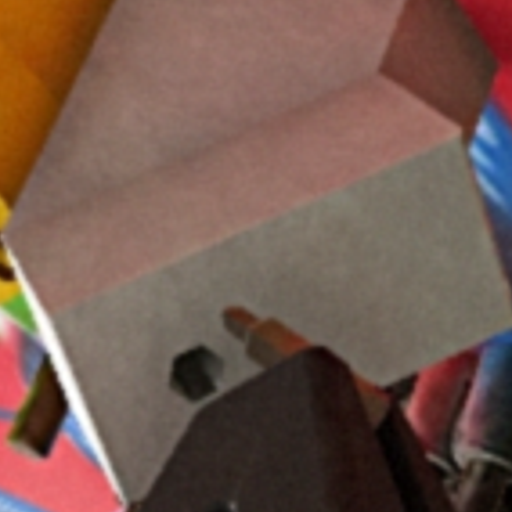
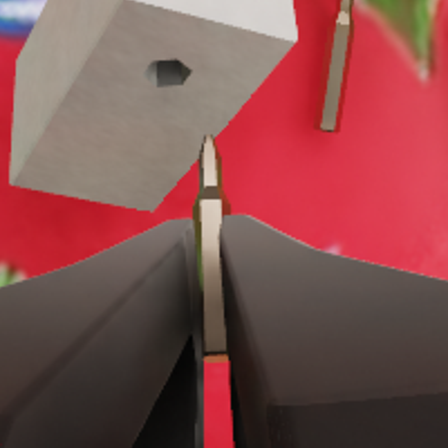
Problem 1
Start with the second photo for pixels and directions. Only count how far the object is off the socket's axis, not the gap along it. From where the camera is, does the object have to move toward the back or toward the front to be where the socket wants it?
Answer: front
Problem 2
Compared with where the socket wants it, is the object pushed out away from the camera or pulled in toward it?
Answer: Pushed out
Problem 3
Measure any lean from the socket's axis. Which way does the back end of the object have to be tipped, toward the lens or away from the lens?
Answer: Toward the lens
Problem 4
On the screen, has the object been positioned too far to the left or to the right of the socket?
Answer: It has been positioned too far to the right.
